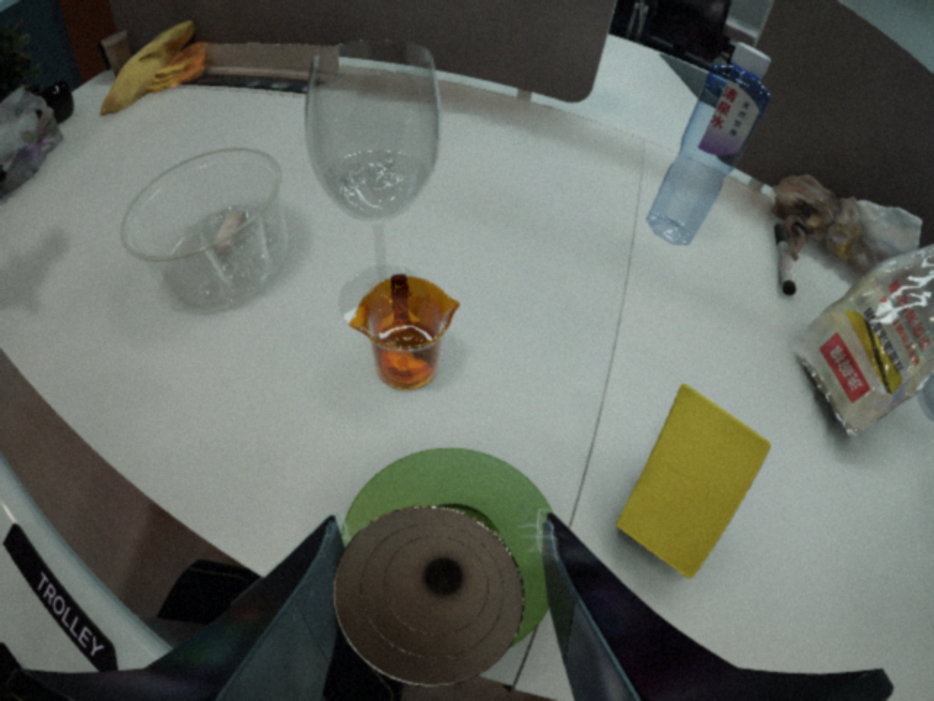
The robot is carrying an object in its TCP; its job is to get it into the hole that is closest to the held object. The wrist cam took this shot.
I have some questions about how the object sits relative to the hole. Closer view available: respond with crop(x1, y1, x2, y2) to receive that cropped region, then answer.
crop(310, 370, 590, 650)
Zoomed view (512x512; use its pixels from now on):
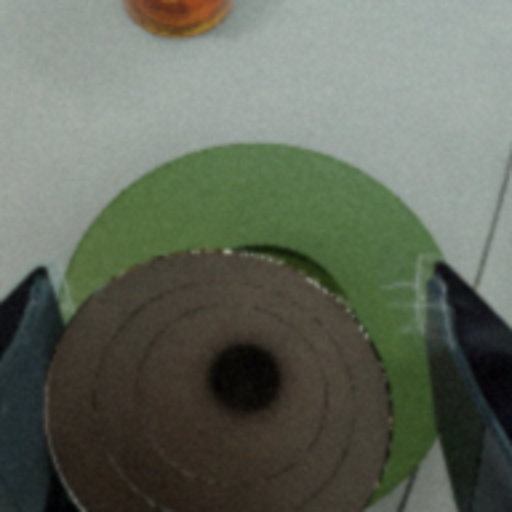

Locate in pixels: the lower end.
(266, 346)

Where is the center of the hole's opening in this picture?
(262, 333)

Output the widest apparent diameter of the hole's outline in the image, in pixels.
189

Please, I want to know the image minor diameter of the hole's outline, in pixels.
180

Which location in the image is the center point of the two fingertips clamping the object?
(217, 303)

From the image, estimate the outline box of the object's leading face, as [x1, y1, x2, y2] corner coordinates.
[171, 254, 361, 437]

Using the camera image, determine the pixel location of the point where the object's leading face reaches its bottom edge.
(266, 437)

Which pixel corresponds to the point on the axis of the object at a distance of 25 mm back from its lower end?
(260, 354)

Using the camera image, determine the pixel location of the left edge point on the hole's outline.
(167, 330)

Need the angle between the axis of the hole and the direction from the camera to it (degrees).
8

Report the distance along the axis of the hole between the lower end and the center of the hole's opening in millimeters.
Hard to tell when looking along the axis: about 0 to 10 mm. A look from the side would help.

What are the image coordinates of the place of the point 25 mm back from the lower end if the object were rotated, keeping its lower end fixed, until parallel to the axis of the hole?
(273, 336)

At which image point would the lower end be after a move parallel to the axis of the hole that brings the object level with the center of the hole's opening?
(264, 348)

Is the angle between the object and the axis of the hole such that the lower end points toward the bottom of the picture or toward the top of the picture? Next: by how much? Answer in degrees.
10° up

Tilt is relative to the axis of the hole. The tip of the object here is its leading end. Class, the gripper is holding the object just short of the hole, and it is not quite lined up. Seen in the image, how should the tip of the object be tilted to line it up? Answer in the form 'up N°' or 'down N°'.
down 10°

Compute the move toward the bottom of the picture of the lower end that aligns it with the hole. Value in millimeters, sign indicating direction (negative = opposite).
-4

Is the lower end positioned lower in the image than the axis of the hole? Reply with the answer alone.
Yes

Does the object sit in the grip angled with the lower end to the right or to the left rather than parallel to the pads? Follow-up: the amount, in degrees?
0°

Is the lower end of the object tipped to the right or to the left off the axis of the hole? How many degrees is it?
7° right

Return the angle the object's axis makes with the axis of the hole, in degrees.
12
